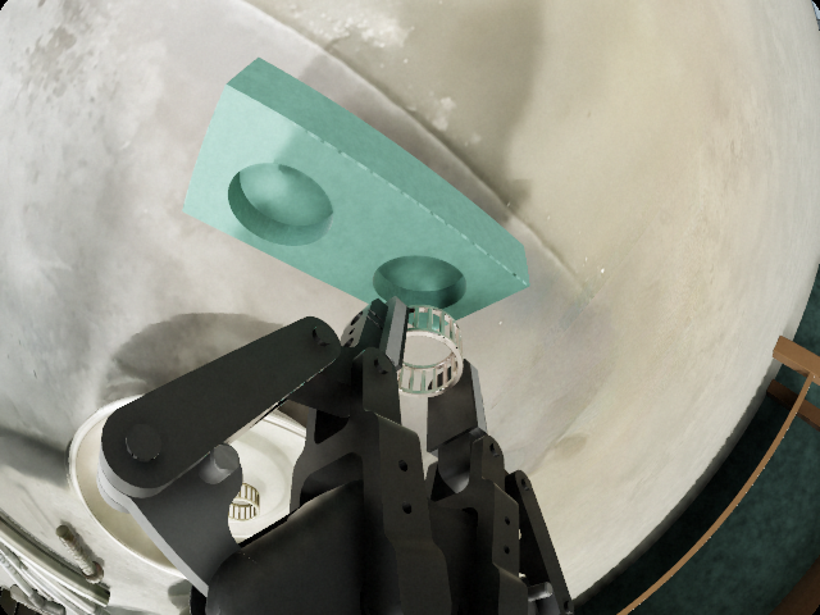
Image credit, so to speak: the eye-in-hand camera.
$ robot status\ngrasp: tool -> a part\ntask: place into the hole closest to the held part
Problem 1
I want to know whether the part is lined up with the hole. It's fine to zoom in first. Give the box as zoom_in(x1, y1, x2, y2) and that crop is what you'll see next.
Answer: zoom_in(310, 220, 510, 420)
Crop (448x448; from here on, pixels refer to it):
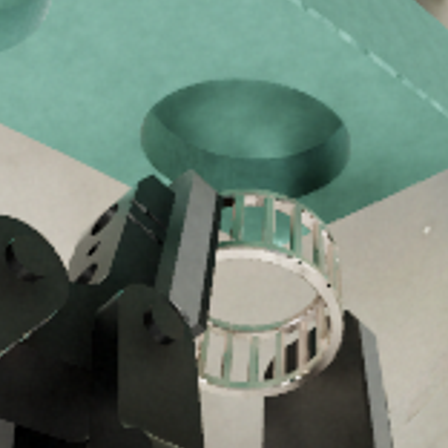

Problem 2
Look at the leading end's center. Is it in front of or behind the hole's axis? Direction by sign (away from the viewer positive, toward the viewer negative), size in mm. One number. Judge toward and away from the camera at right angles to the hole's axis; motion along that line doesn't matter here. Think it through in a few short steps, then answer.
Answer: Leading end at (248, 265), hole at (245, 147)
Gap along the axis ≈ 16.9 mm
Pushed straight in, it lands at (254, 188)
Its miss has a component of 39.6 px away from the viewer
Scale that way ≈ 2.95 px/mm
Offset = 39.6 / 2.95 = 13.4 mm
Answer: 13.4

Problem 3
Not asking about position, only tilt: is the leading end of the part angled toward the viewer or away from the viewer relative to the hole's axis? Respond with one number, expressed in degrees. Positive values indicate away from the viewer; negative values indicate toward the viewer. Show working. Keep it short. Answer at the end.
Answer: If it were straight, the part would be seen about 63° from end-on
It's seen about 36° from end-on
Its tail end leans 63 - 36 = 27° toward the viewer, so its leading end points away from the viewer
Answer: 27

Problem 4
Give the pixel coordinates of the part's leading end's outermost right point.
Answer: (338, 272)

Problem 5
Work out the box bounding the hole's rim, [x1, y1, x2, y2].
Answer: [139, 78, 351, 203]

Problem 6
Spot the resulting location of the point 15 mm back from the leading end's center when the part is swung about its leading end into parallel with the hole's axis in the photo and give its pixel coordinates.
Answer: (243, 341)
